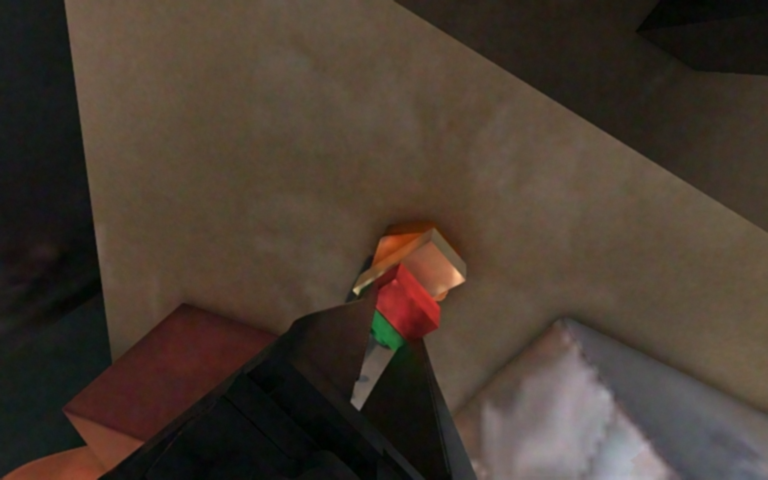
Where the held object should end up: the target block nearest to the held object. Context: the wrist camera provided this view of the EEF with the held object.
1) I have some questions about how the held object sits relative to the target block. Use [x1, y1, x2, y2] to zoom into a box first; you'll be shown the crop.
[320, 180, 510, 370]
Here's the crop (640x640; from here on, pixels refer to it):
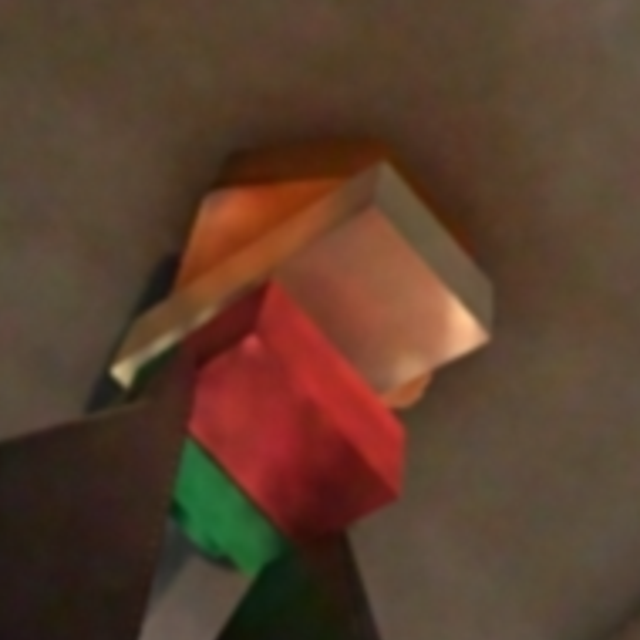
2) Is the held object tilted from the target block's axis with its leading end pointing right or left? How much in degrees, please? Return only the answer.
1 degree left
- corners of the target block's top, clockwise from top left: (104, 371), (373, 202), (495, 341), (217, 482)
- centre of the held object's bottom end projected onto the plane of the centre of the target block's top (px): (282, 355)
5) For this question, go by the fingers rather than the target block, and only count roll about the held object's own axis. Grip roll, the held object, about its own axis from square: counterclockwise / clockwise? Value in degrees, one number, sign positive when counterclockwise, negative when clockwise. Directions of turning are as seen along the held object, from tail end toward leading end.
0
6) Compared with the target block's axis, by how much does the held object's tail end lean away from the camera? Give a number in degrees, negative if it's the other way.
-6
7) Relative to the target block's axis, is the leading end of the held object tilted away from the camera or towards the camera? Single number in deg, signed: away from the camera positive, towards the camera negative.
6
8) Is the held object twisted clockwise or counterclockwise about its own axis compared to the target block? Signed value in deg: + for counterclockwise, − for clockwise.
0
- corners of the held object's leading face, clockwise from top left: (136, 366), (272, 274), (408, 428), (266, 506)
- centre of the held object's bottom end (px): (269, 397)
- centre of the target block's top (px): (287, 357)
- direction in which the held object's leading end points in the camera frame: [0.21, -0.41, 0.89]
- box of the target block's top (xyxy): [104, 202, 495, 482]
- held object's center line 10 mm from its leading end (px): (258, 437)
